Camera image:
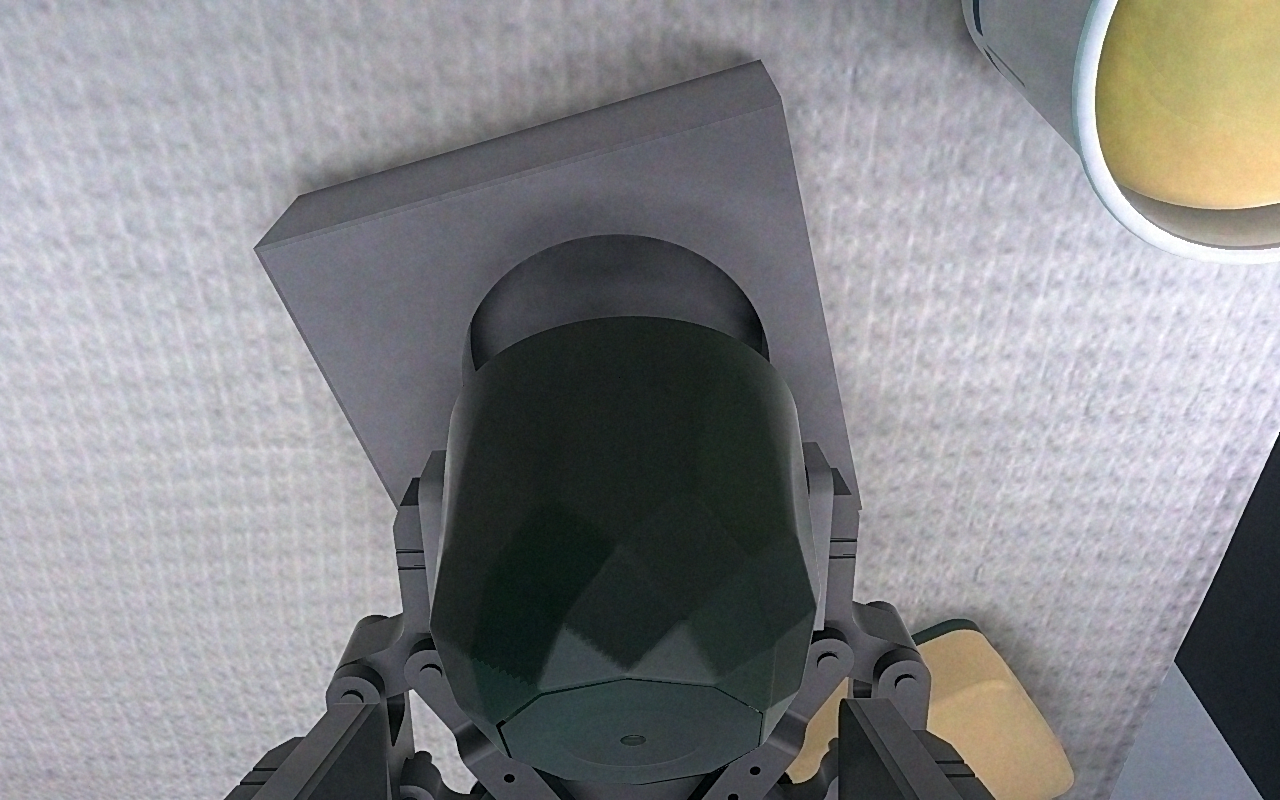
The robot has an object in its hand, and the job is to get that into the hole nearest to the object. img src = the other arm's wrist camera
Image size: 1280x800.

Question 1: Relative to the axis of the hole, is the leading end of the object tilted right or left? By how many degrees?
left, 0.9°
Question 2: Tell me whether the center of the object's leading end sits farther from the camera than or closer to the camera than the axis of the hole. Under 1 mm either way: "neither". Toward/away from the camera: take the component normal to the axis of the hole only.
closer
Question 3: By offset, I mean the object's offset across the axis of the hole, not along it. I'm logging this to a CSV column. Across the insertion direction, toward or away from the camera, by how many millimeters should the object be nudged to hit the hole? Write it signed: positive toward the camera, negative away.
-3
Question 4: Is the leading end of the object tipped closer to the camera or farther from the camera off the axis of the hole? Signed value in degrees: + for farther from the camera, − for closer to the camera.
-15.9
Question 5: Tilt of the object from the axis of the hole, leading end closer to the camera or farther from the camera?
closer
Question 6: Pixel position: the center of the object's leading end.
(625, 440)
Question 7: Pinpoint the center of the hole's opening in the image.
(617, 378)
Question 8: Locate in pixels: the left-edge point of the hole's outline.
(462, 377)
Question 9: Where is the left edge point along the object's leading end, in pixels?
(451, 441)
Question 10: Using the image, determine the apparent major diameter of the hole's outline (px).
308 px
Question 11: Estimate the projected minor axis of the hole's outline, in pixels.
264 px
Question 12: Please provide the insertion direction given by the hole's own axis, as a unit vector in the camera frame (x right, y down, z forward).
[-0.01, -0.54, 0.84]
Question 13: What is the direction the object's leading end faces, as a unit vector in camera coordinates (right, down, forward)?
[-0.02, -0.75, 0.66]
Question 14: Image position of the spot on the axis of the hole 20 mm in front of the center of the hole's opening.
(616, 423)
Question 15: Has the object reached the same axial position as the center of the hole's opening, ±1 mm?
no
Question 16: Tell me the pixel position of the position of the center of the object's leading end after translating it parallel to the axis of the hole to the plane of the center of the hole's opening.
(625, 367)
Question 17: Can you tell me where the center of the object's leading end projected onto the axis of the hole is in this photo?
(615, 452)
